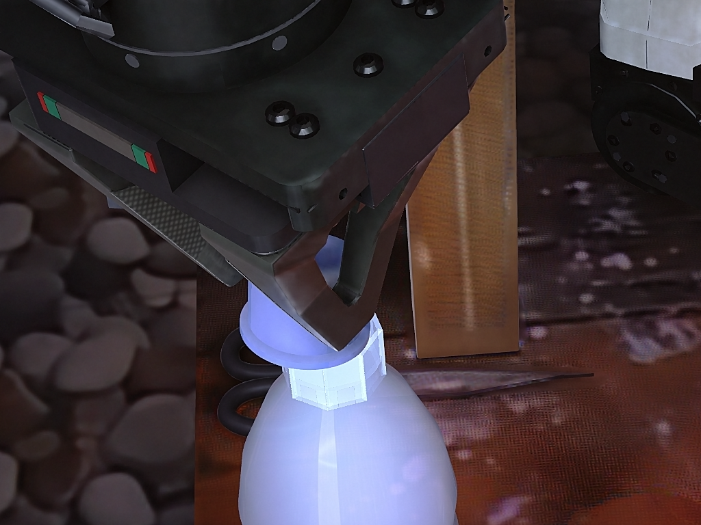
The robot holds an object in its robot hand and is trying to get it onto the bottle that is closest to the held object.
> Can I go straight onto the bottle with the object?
Not yet. Swing the object's rear end 9° to the left and 4° toward the viewer, pivoting on its lower end. Move the object 6.3 mm to the right and 6.5 mm away from the viewer. Then slide it straight on.
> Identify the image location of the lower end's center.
(304, 328)
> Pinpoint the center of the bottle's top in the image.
(329, 328)
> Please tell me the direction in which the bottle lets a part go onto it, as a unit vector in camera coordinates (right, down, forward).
[0.07, 0.76, 0.65]
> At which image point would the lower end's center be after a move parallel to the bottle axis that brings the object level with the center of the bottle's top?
(307, 348)
